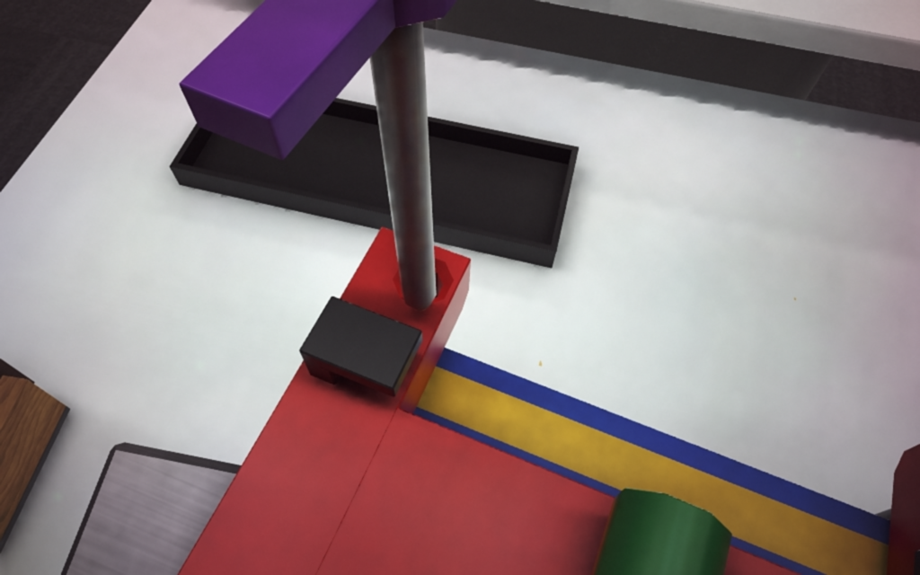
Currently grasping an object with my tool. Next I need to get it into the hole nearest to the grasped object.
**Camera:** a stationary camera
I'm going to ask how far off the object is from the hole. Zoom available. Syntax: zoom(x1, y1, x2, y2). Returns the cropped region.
zoom(330, 220, 550, 440)
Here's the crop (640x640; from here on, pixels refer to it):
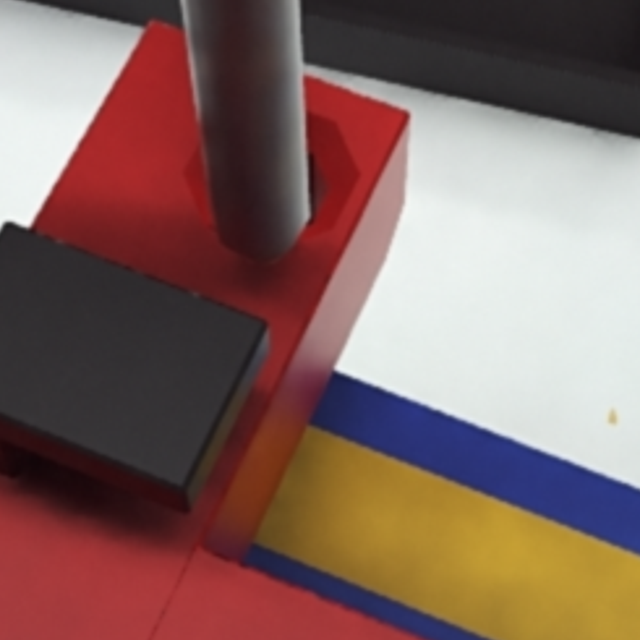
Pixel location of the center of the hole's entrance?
x=271, y=173
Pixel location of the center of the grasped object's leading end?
x=263, y=253
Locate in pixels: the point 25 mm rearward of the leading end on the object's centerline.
x=242, y=31
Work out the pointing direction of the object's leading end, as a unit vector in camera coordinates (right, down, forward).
[-0.01, 0.52, 0.85]
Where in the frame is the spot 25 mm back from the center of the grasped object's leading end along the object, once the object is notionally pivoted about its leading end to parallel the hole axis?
x=248, y=38
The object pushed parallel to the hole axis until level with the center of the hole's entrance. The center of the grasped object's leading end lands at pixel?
x=263, y=262
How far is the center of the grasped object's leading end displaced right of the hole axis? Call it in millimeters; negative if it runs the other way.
-0.9
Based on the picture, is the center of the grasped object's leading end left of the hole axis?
Yes
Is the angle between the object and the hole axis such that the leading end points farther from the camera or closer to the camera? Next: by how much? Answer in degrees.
Closer, 1 degree
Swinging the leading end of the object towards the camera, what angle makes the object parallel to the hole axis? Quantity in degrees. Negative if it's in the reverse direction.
-1
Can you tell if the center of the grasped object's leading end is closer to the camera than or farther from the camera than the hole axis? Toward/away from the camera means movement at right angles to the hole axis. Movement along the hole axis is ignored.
Closer
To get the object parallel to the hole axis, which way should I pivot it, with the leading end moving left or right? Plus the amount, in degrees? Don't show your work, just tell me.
Left, 1 degree
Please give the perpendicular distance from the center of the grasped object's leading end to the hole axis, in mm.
7.0 mm
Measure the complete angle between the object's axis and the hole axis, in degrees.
1 degree
